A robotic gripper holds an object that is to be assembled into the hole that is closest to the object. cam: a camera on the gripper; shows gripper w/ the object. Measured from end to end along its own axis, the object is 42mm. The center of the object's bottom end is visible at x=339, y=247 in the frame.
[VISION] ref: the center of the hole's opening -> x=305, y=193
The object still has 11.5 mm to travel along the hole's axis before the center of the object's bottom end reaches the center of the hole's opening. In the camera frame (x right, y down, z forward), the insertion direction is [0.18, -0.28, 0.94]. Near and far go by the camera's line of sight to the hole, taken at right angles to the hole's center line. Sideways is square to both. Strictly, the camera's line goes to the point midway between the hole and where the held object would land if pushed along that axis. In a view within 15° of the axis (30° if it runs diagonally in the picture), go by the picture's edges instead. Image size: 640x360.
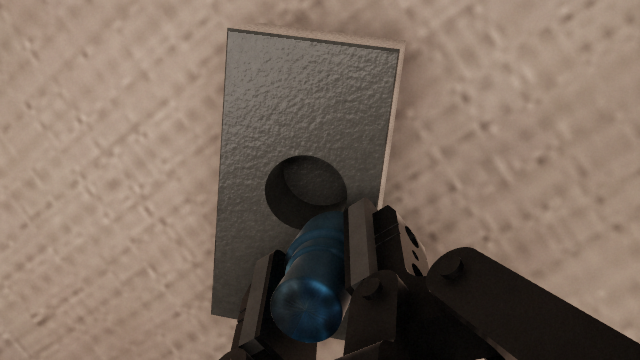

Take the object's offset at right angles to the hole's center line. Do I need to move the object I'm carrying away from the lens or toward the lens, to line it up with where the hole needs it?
I need to move it toward the lens.
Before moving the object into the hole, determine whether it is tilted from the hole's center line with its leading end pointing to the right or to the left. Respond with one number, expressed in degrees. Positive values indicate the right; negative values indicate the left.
1.3
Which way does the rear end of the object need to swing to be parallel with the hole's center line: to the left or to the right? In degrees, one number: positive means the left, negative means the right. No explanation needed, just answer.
-1.3
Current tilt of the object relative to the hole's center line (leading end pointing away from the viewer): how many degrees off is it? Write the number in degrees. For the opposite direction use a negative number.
1.1
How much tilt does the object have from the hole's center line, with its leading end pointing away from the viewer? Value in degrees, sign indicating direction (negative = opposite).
1.1
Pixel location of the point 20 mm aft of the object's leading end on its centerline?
x=326, y=274
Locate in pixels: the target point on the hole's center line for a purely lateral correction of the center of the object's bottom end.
x=297, y=205
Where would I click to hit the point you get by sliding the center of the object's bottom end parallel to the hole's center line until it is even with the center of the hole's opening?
x=344, y=233
